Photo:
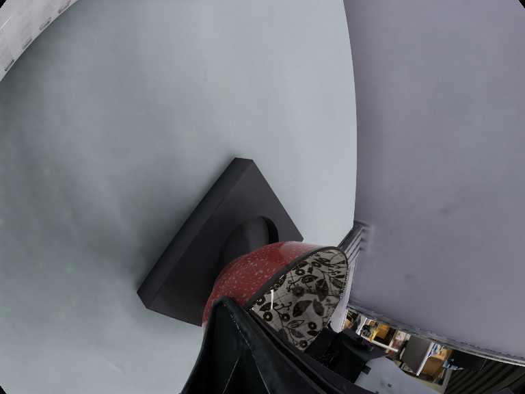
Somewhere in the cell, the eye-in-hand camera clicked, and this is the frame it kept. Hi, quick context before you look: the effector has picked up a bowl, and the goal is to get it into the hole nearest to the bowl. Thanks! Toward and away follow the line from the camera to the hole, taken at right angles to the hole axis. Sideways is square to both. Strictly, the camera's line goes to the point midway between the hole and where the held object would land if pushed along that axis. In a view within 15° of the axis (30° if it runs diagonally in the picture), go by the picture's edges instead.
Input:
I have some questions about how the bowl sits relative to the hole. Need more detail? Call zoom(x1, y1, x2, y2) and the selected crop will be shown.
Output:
zoom(150, 150, 390, 390)
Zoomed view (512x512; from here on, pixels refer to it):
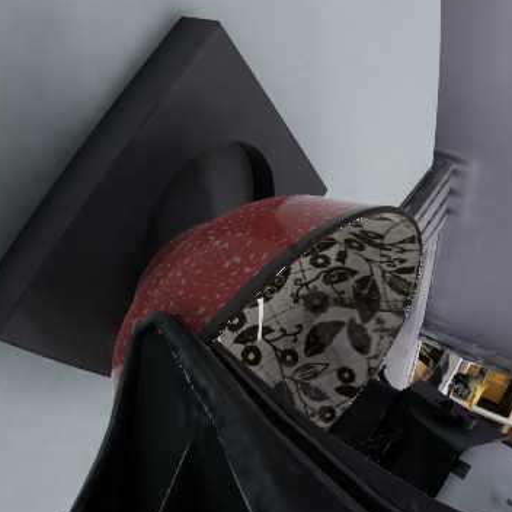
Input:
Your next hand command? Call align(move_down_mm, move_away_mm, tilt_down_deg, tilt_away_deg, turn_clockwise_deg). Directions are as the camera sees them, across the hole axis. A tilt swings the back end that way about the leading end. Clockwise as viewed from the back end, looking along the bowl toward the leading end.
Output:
align(-22.2, 7.9, -8, 2, 0)
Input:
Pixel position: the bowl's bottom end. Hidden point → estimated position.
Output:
(195, 283)
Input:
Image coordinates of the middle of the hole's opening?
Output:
(216, 229)
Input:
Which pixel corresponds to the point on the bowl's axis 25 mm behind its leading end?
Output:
(238, 321)
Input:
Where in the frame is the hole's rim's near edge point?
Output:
(162, 191)
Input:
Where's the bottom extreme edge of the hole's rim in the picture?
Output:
(169, 307)
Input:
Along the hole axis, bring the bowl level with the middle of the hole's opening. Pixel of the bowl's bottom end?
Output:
(176, 270)
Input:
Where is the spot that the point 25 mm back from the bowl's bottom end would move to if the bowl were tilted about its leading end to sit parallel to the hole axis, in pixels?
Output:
(245, 314)
